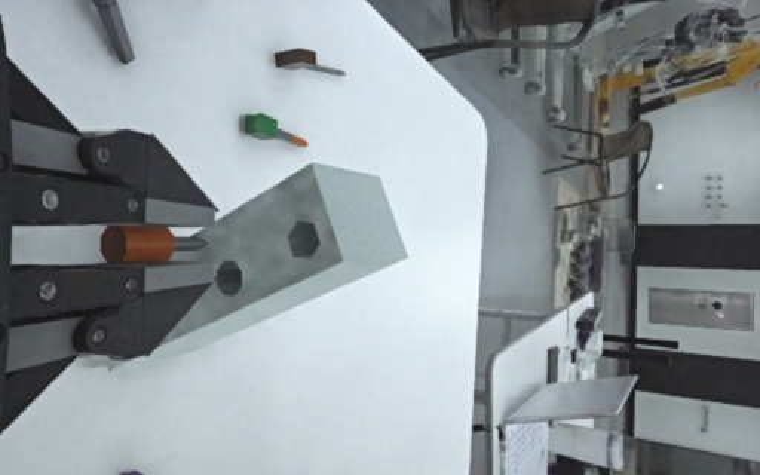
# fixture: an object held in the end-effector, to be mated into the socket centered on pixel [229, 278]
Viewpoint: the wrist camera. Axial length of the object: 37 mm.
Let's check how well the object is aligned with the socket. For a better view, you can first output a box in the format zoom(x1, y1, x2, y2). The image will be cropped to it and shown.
zoom(70, 110, 320, 360)
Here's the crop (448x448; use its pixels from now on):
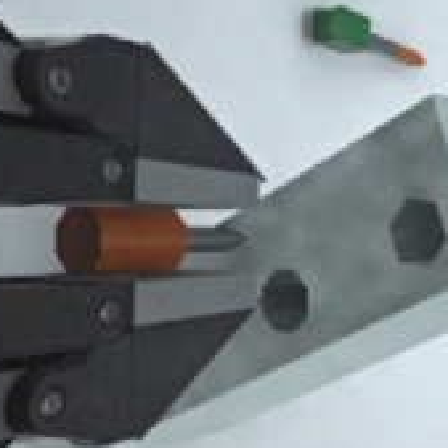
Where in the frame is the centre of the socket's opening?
(284,301)
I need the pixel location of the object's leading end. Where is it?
(243,239)
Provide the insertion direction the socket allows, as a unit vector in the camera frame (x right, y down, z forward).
[0.51, 0.01, 0.86]
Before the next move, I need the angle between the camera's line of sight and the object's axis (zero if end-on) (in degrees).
46 deg
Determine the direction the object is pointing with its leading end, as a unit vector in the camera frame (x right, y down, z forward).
[0.46, 0.01, 0.89]
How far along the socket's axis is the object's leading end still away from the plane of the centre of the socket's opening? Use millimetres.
7.8 mm
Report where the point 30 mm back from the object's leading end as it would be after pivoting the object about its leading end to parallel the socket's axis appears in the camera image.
(107,239)
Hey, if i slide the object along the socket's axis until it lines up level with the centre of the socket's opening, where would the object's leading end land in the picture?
(272,239)
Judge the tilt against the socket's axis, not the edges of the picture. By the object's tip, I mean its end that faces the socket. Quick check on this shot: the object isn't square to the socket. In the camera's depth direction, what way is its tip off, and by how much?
Away from the camera, 3°
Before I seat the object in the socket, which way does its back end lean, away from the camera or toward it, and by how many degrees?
Toward the camera, by 3 degrees.
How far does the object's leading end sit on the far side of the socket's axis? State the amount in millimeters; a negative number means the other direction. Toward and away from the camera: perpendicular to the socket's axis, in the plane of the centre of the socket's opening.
2.9
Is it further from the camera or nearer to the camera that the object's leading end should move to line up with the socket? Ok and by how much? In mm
nearer, 2.9 mm
